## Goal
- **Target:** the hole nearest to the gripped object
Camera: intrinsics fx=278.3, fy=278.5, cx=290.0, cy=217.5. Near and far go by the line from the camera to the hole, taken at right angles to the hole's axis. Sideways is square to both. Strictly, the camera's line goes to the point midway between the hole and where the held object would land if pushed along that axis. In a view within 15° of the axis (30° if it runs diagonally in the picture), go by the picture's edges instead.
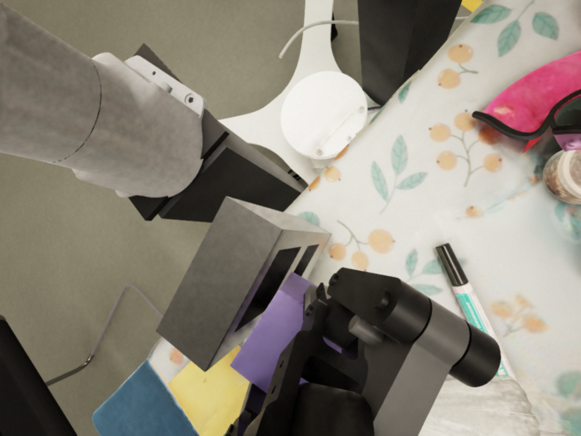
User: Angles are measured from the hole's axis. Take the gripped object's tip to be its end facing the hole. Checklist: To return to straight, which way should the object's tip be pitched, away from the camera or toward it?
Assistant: The tip should be pitched 9° away from the camera.
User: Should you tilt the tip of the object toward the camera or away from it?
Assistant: away
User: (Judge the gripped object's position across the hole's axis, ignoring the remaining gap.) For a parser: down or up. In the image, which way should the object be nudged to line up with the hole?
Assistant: up
